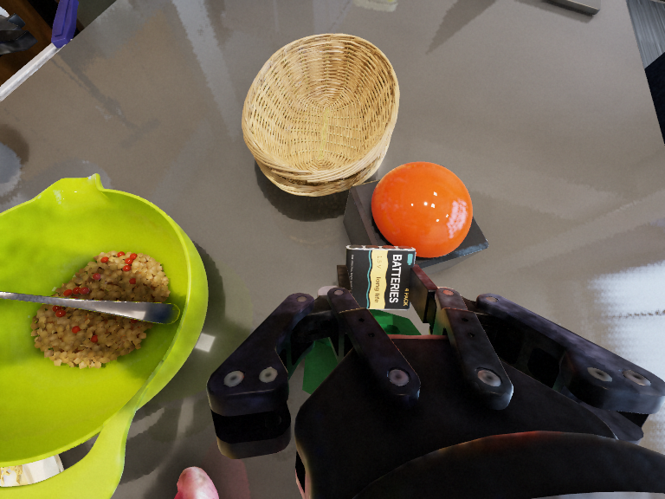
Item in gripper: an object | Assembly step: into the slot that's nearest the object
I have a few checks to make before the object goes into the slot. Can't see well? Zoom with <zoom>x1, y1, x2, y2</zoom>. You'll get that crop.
<zoom>320, 210, 470, 360</zoom>
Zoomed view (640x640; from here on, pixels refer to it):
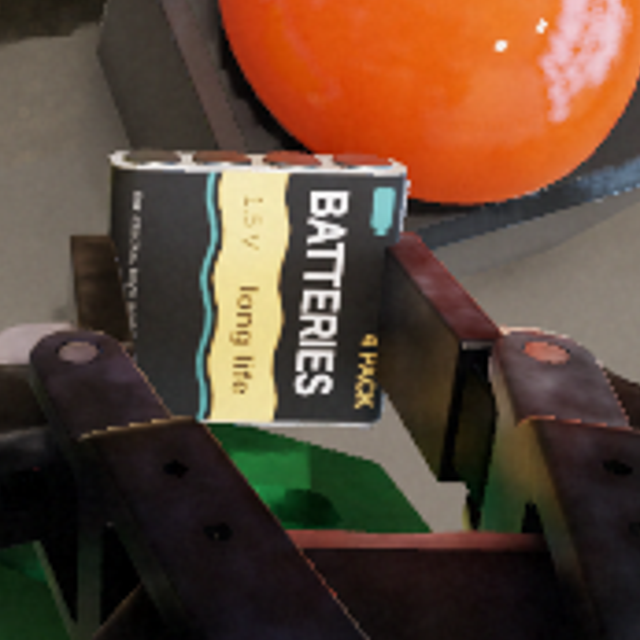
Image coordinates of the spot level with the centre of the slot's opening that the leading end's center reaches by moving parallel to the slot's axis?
(228, 493)
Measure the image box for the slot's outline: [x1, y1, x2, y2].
[49, 464, 347, 528]
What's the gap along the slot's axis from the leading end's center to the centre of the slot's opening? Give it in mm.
14.0 mm
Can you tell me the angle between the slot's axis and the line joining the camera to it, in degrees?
66°
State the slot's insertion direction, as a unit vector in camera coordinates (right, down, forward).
[-0.11, 0.99, 0.13]
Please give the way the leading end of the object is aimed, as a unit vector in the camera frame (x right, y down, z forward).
[-0.02, 0.97, 0.23]
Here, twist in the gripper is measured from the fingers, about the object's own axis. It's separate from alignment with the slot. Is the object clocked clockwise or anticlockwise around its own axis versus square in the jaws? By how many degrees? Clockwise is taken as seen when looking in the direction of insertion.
0°
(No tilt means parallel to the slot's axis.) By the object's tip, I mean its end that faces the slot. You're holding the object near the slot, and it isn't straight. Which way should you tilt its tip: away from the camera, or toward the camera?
toward
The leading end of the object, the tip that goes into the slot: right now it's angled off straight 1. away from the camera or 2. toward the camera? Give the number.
1
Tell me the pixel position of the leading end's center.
(239, 412)
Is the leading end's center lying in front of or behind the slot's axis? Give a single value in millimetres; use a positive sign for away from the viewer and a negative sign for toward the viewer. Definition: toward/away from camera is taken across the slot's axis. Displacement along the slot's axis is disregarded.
3.4
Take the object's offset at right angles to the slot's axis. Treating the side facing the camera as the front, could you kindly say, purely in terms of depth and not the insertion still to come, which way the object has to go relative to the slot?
Toward the front
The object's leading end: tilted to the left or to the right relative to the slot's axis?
right
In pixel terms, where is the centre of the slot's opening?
(193, 495)
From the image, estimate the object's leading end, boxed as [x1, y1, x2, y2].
[100, 394, 387, 431]
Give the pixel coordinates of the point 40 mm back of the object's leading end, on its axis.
(256, 176)
